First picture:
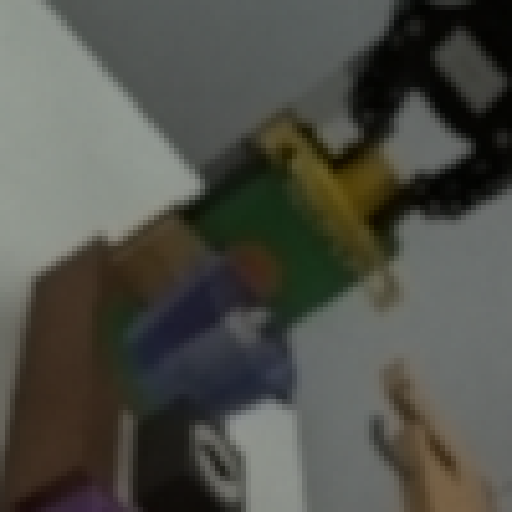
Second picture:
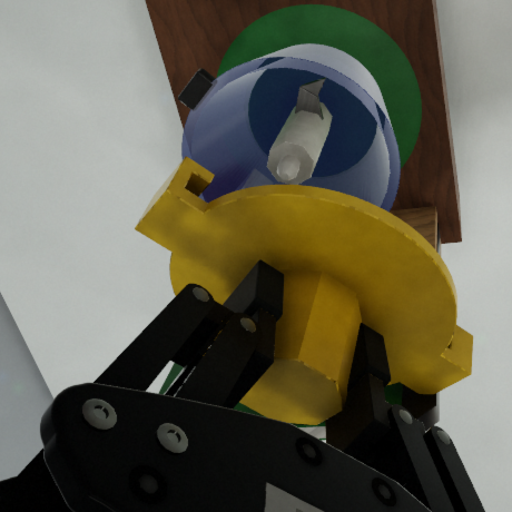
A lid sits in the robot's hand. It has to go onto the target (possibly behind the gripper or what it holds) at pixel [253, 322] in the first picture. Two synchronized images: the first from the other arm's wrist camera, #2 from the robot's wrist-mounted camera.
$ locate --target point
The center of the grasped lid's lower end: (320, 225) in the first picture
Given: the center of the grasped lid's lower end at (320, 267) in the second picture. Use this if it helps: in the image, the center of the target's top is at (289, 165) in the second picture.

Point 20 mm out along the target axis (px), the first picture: (293, 296)
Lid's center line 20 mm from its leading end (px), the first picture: (361, 196)
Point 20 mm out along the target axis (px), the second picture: (275, 194)
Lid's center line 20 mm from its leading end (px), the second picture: (302, 331)
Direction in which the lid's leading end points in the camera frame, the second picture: [0.17, -0.65, 0.74]
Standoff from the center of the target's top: 44.2 mm
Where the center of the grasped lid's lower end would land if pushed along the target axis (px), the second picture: (342, 189)
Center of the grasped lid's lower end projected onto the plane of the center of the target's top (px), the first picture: (231, 284)
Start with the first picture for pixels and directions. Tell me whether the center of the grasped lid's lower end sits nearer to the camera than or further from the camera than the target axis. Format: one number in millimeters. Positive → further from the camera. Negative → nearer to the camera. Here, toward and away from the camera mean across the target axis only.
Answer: +1.6
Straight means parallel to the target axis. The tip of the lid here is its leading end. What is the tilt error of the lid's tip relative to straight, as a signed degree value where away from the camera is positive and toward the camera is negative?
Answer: -14.6°
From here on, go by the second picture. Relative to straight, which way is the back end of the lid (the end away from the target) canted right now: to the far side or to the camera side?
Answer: Far side
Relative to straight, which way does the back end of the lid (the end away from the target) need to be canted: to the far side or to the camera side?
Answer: Camera side
